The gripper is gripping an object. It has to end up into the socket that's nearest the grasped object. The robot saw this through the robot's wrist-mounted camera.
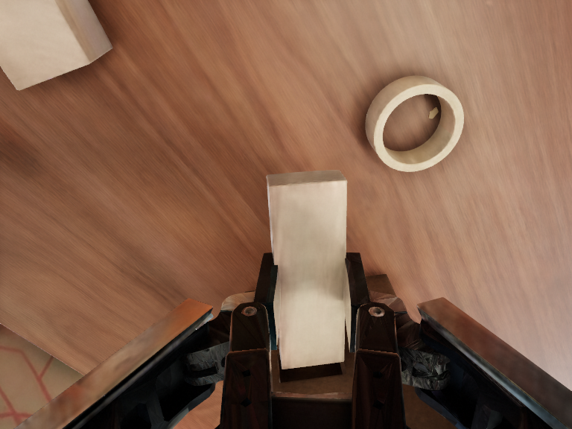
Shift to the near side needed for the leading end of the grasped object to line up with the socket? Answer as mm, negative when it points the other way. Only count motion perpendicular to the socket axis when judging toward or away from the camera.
-0.2
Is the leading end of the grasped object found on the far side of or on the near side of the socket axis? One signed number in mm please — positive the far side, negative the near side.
-0.2
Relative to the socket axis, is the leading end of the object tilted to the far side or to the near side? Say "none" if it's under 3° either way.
near side
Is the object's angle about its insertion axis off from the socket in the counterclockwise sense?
Yes.
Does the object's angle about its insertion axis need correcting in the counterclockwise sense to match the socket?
No.
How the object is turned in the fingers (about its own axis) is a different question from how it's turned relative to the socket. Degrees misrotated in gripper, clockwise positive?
-10°
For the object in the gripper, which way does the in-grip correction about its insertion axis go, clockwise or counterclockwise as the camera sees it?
clockwise
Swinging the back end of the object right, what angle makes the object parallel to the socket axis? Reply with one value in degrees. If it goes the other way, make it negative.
-1
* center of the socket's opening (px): (310, 362)
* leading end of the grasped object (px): (310, 354)
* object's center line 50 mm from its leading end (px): (307, 265)
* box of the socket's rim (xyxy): [276, 343, 347, 383]
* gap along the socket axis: 6.2 mm
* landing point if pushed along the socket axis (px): (311, 362)
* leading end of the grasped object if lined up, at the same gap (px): (309, 354)
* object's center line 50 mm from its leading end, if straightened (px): (305, 276)
